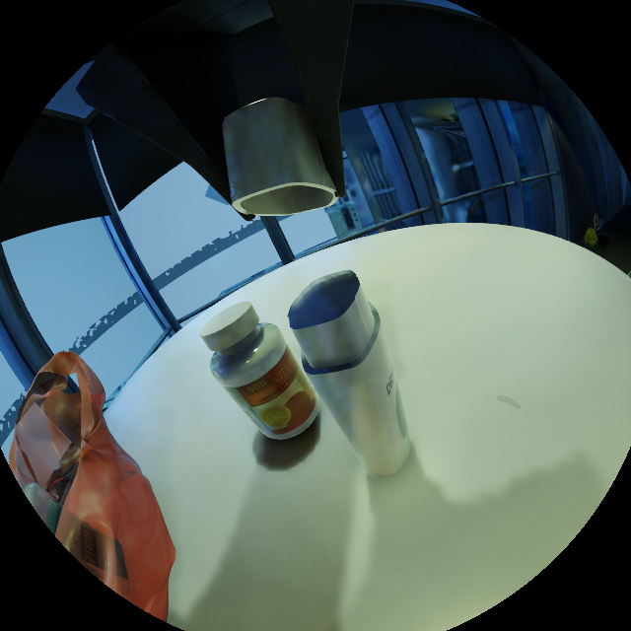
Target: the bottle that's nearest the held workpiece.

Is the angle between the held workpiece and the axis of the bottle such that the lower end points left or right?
left
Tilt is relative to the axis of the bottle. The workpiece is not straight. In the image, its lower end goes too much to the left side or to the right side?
left
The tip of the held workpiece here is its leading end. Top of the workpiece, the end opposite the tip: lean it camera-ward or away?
Camera-ward
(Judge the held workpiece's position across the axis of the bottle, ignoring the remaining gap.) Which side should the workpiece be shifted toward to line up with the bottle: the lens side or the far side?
the lens side
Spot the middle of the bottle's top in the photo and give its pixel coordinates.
[324, 293]
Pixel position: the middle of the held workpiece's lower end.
[291, 203]
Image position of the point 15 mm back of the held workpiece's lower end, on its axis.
[283, 162]
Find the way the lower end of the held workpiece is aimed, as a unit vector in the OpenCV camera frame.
[0.18, 0.95, 0.27]
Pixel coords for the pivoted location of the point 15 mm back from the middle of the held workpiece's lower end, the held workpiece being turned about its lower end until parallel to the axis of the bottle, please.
[273, 163]
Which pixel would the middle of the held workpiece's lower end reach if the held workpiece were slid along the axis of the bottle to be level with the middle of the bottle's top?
[328, 289]
